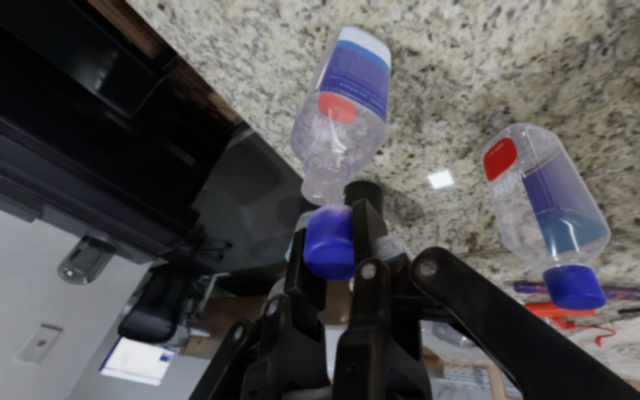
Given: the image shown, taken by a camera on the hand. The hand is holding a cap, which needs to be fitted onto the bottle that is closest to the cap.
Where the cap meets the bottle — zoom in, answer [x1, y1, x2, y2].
[250, 160, 420, 330]
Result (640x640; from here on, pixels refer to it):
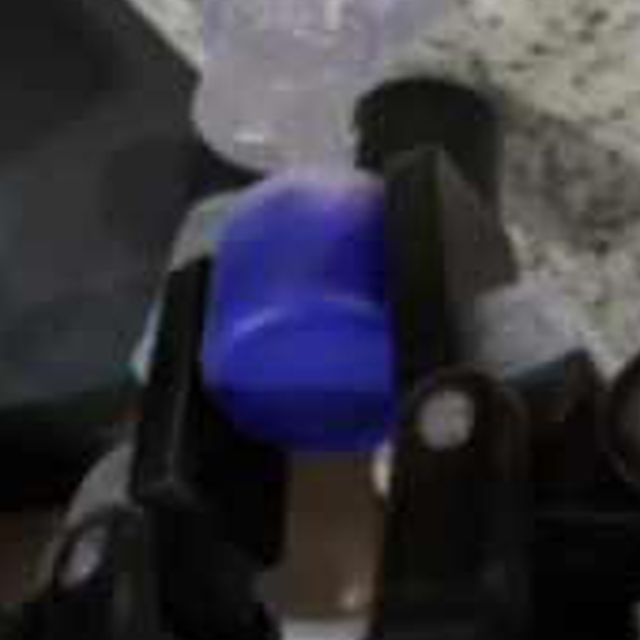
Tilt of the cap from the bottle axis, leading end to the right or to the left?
left
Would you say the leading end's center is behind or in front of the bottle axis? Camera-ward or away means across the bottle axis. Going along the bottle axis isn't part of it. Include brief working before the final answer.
Leading end at (327, 251), bottle at (269, 125)
Gap along the axis ≈ 24.9 mm
Pushed straight on, it lands at (352, 115)
Its miss has a component of 27.3 px toward the viewer
Scale that way ≈ 4.13 px/mm
Offset = 27.3 / 4.13 = 6.6 mm
Answer: in front
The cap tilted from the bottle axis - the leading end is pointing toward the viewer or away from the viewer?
away
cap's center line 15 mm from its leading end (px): (325, 335)
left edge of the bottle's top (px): (191, 108)
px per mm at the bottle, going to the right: 6.3
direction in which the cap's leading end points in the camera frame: [0.07, -0.61, 0.79]
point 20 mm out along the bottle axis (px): (243, 229)
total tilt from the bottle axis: 15°
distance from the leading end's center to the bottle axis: 13.8 mm
